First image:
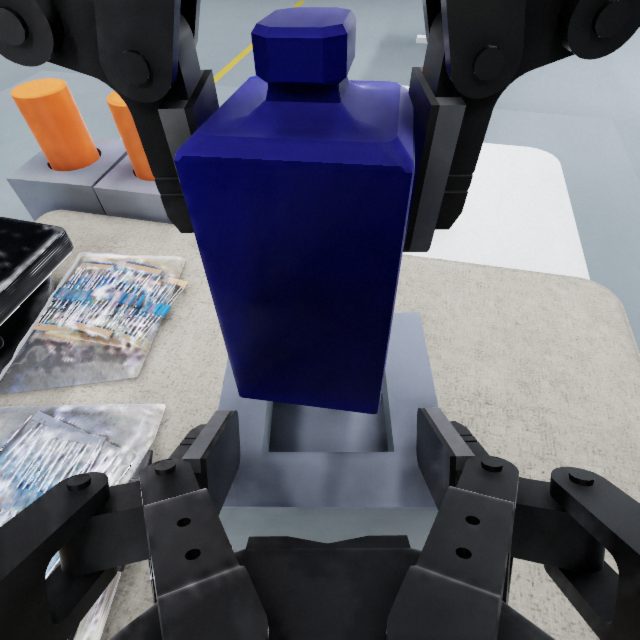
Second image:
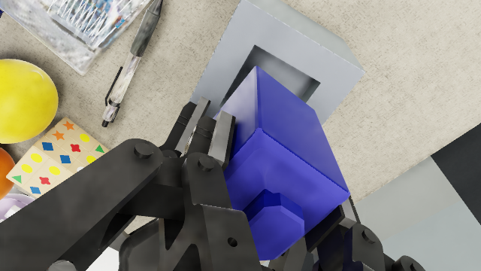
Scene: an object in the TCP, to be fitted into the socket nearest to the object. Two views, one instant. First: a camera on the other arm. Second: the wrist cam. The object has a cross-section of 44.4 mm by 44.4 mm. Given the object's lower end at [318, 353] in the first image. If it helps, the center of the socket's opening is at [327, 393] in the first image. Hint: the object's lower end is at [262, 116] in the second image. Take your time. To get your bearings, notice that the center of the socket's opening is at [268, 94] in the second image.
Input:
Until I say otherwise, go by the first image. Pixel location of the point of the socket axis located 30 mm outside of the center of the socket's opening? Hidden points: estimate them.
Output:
[326, 350]

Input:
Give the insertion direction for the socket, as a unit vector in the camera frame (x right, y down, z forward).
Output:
[0.02, 0.65, 0.76]

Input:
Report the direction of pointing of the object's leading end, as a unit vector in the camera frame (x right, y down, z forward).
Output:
[0.02, 0.71, 0.70]

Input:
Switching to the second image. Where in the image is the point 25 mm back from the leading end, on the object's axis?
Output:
[263, 136]

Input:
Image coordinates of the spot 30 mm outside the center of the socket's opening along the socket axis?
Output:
[268, 116]

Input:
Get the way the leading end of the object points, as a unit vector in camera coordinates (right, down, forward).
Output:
[0.03, -0.46, 0.89]

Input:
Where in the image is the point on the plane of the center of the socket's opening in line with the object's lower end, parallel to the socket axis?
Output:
[262, 94]

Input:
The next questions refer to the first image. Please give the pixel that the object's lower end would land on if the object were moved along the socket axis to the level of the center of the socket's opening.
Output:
[320, 397]

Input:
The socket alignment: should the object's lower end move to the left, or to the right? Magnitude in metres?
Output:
0.0031 m right

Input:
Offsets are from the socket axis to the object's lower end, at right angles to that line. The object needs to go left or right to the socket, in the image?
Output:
Right

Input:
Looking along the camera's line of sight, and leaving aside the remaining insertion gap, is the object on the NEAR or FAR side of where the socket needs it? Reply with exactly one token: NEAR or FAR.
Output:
NEAR

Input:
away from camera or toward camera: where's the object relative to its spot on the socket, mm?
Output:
toward camera, 1.7 mm

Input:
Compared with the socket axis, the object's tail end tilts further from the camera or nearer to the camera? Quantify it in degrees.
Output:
5° further

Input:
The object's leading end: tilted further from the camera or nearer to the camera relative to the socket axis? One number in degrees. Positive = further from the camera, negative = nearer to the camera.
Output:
-5

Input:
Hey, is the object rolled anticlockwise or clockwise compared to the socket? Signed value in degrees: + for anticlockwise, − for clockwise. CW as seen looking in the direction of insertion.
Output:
-9

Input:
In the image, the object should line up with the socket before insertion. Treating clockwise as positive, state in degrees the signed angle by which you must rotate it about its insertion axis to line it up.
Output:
-9°

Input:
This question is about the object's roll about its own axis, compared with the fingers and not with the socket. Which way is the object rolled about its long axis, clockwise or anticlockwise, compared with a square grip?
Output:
Clockwise

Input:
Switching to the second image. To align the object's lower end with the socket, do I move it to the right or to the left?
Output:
Right

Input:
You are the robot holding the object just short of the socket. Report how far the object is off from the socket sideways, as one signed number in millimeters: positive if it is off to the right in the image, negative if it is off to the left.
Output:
-3.5 mm
